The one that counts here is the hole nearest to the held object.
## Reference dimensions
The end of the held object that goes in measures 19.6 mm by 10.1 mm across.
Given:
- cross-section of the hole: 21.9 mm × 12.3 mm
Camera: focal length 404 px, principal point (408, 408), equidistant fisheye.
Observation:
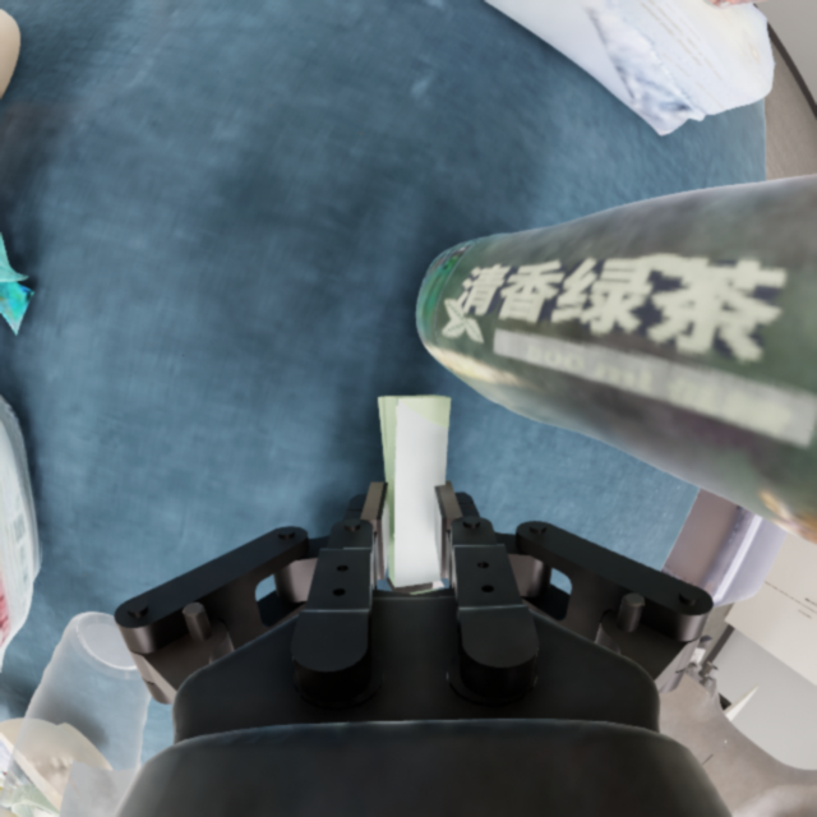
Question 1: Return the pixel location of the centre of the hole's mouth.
(414, 582)
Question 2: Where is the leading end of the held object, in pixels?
(414, 579)
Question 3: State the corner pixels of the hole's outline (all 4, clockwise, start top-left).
(385, 578), (434, 570), (444, 586), (393, 595)
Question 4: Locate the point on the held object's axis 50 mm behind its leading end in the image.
(416, 463)
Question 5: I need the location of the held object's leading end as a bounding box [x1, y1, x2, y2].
[388, 571, 440, 588]
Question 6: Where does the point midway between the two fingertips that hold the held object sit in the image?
(411, 511)
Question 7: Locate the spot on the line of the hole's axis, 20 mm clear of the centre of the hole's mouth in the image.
(416, 543)
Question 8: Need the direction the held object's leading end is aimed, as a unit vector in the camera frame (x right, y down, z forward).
[-0.01, 0.99, 0.12]
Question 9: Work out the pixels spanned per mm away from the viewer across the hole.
1.4
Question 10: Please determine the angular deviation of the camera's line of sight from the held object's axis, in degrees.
59°
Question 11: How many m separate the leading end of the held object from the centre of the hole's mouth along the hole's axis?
0.0035 m
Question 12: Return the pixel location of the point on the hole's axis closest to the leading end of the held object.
(415, 576)
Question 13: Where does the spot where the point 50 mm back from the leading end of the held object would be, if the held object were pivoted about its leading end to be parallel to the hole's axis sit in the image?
(417, 468)
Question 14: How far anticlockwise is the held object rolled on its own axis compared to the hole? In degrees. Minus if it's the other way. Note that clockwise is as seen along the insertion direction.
-2
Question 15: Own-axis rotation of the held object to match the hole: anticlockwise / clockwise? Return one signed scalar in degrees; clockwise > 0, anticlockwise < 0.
-2
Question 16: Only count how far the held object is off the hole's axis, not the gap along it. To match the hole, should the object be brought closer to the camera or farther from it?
Farther
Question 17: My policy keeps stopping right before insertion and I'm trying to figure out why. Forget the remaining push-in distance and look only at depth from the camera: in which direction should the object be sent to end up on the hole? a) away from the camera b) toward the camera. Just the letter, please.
a
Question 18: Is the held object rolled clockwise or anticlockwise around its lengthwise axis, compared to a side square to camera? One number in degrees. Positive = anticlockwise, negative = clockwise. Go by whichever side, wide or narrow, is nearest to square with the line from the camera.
+16
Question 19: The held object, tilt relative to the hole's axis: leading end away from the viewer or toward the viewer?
Toward
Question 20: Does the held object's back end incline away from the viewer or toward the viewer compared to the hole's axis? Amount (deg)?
Away, 7°
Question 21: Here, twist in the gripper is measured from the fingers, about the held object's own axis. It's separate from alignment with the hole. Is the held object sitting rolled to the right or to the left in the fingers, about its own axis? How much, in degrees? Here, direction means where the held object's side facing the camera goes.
Right, 15°
